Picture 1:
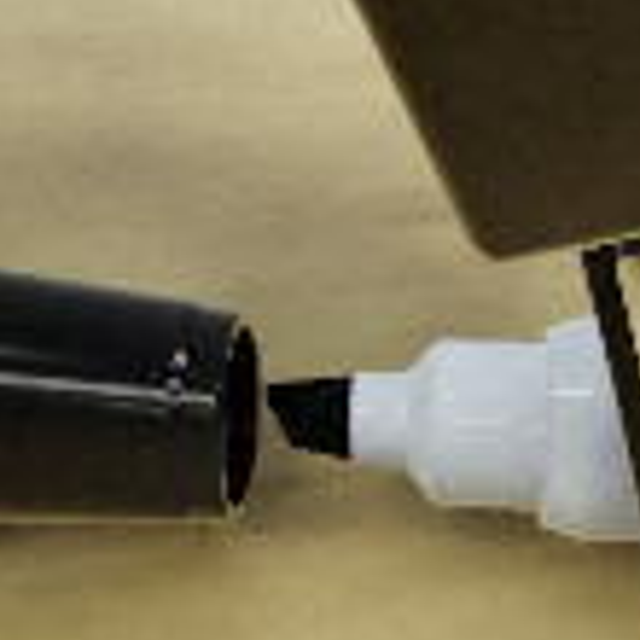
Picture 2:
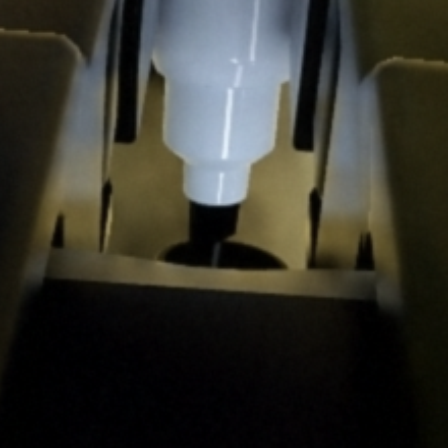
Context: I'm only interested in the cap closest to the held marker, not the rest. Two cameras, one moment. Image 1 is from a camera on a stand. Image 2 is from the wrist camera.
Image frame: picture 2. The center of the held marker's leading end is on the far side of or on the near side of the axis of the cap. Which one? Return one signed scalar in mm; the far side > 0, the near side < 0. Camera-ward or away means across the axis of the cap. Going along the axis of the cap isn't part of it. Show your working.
Picture 2: leading end at [203, 252], cap at [223, 265]
Picture 1: leading end at [262, 405], cap at [241, 417]
Let g be the gap along the axis, d the offset away from picture 2's camera, and s the offset to the right in picture 2
s ≈ -2.4 mm
In picture 2 it looks 1.1 mm out along the axis: 0.92 g + 0.4 d = 1.1
In picture 1 it looks -1.0 mm across the axis (down is positive): 0.85 d + 0.52 s = -1.0
Solving: g = 1.1 mm, d = 0.3 mm
So: +0.3
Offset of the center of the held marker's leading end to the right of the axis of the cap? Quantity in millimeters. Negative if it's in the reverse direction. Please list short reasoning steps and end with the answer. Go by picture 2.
Leading end at [203, 252], cap at [223, 265]
Gap along the axis ≈ 1.0 mm
Pushed straight in, it lands at [201, 261]
Its miss has a component of 22.2 px left
Scale that way ≈ 9.11 px/mm
Offset = 22.2 / 9.11 = 2.4 mm
So: -2.4
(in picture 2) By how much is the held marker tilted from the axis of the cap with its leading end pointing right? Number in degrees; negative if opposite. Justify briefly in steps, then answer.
Leading end at [203, 252]
20 mm back along its center line: [215, 76]
If it were straight, that would be at [226, 76]
The difference has a component of 11.0 px left
At about 9.36 px/mm, that's 11.0 / 9.36 = 1.2 mm
Its back end leans asin(1.2 / 20) = 3° that way, so its leading end points right
So: +3
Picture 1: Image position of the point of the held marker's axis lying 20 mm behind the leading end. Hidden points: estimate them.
[534, 418]
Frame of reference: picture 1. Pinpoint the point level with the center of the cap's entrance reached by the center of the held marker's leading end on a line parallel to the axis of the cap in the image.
[248, 404]
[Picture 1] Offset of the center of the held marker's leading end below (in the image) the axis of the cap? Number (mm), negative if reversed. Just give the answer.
-1.0
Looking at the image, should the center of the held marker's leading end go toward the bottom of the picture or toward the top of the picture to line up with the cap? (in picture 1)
down
